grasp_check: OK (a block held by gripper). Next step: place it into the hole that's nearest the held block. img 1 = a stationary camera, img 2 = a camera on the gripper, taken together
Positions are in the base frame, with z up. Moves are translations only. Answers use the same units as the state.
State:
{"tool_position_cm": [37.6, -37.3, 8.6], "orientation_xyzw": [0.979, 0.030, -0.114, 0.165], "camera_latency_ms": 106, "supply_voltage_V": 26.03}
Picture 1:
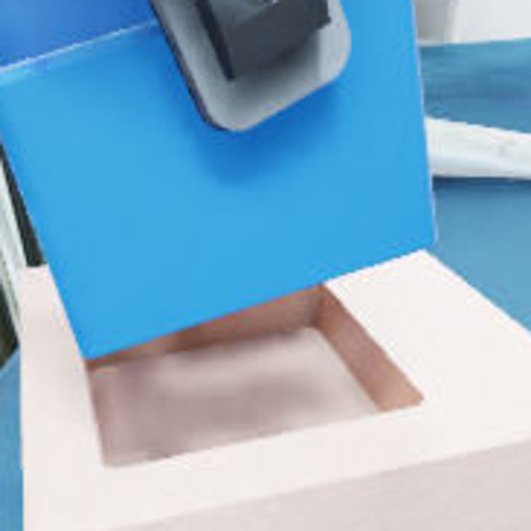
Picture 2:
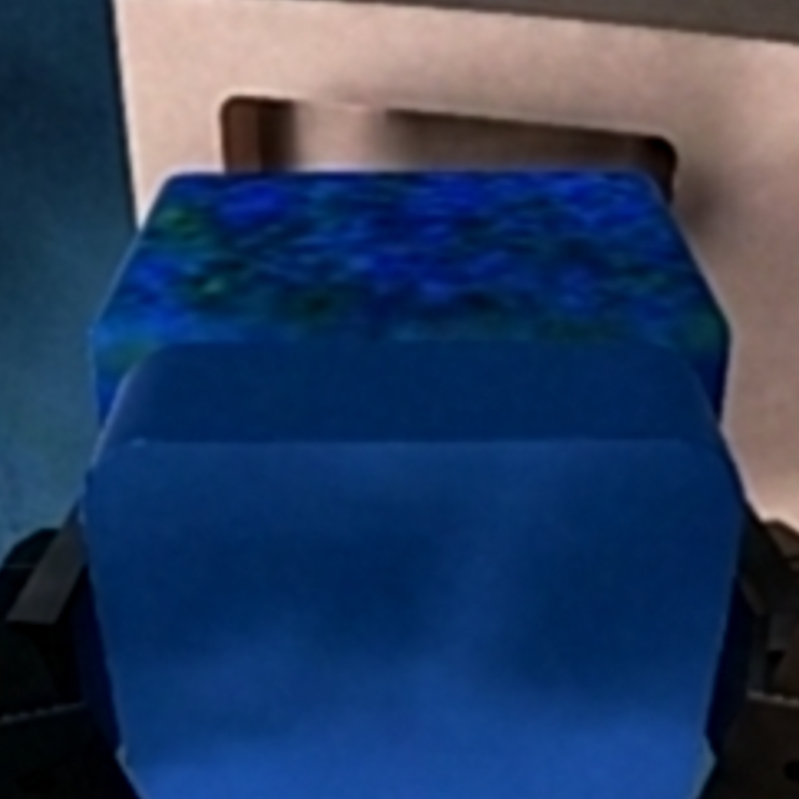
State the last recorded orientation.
[0.979, 0.030, -0.114, 0.165]
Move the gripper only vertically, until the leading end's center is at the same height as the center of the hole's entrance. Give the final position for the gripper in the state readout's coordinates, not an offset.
[37.6, -37.3, 6.6]
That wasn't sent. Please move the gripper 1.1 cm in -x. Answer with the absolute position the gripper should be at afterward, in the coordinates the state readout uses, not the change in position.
[36.5, -37.3, 8.6]
